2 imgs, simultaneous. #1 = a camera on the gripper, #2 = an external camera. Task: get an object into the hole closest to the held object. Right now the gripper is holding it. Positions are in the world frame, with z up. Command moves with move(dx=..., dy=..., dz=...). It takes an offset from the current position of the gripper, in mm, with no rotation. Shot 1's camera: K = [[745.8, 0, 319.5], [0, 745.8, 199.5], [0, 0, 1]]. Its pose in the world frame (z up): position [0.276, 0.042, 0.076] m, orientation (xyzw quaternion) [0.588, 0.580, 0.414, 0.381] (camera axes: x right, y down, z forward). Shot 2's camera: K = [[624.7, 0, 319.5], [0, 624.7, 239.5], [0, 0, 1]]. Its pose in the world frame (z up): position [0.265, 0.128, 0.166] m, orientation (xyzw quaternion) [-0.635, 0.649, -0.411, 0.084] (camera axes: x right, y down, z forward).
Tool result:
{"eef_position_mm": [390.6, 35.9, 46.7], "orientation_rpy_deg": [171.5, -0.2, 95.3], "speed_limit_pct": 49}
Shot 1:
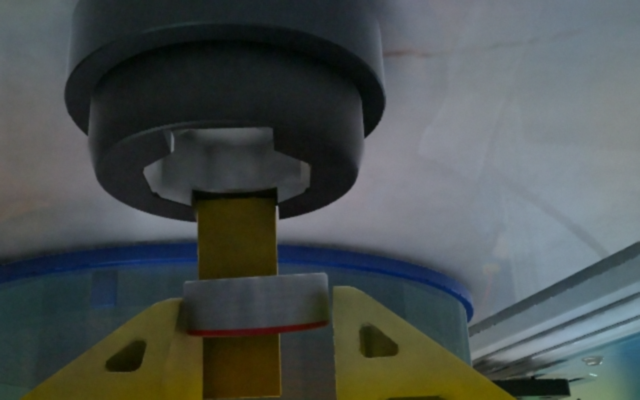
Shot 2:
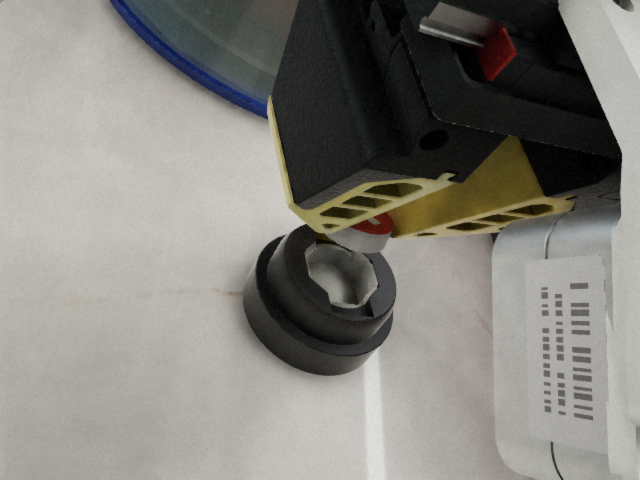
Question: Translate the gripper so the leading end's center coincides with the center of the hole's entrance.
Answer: move(dx=-3.0, dy=-4.0, dz=-15.7)
